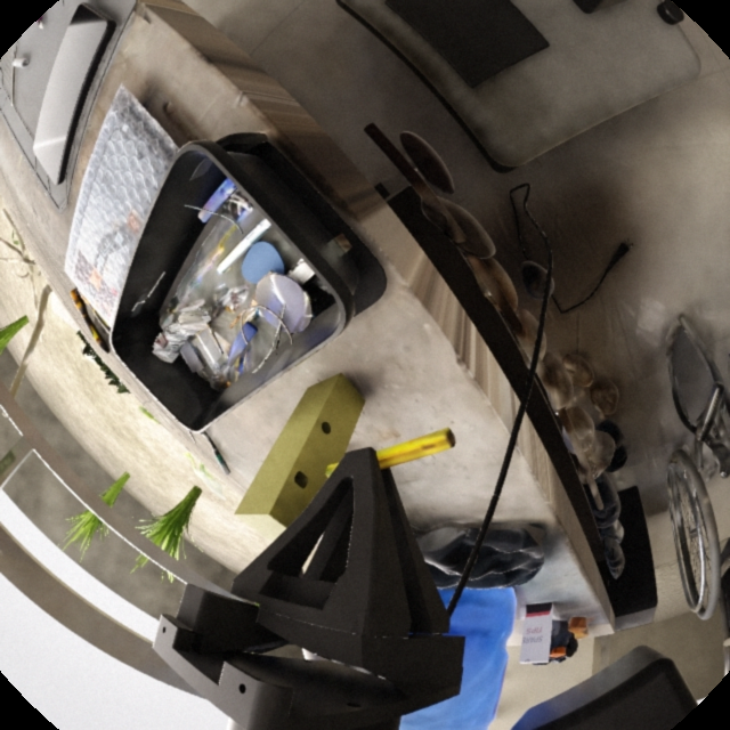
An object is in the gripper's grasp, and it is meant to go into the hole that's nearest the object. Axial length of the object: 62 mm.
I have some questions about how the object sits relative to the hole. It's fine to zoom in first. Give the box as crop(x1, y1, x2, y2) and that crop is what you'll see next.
crop(260, 400, 380, 520)
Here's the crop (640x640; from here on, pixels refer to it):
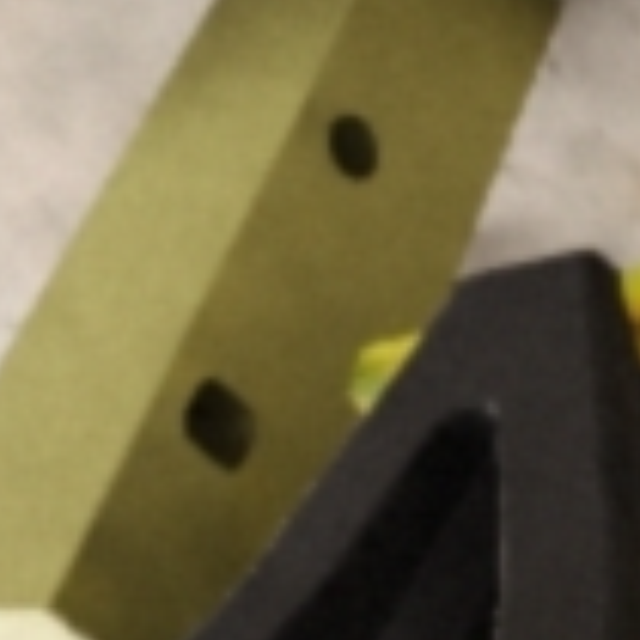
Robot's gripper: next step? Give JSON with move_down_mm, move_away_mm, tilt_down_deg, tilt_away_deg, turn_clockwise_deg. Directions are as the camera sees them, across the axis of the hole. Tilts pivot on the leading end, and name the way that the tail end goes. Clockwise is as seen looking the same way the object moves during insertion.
{"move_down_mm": 0.5, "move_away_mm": -0.2, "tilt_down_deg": 4, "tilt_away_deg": -5, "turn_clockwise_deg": 0}
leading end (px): (373, 393)
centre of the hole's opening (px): (221, 424)
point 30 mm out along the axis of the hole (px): (450, 385)
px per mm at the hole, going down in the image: 10.3
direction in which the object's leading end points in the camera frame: [-0.81, 0.39, 0.44]
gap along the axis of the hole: 0.0208 m
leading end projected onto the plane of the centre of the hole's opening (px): (221, 419)
